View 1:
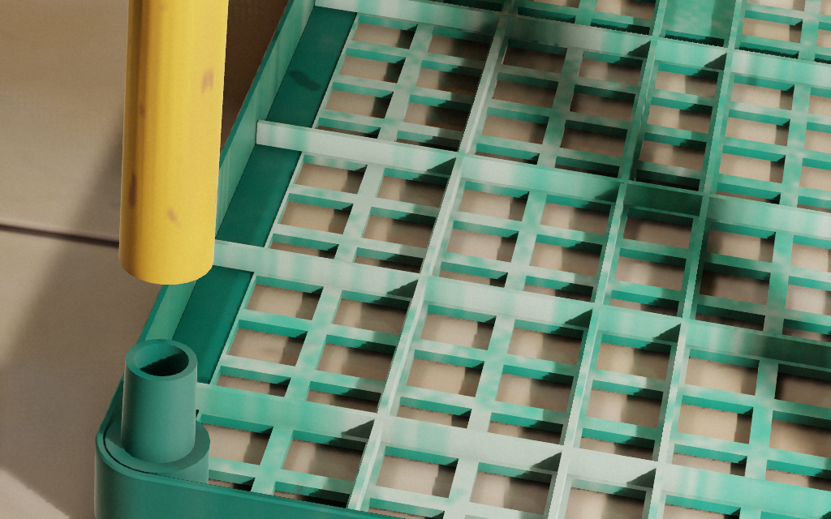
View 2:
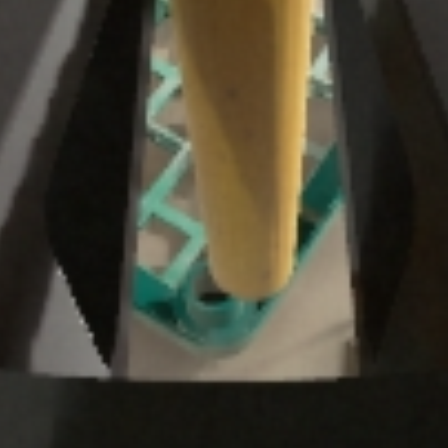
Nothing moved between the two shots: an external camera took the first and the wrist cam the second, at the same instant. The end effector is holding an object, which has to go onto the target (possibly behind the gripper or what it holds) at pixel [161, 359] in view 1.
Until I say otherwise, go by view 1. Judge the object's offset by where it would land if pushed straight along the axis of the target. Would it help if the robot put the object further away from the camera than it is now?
Yes
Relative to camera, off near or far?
Near
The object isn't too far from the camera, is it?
No, it isn't.
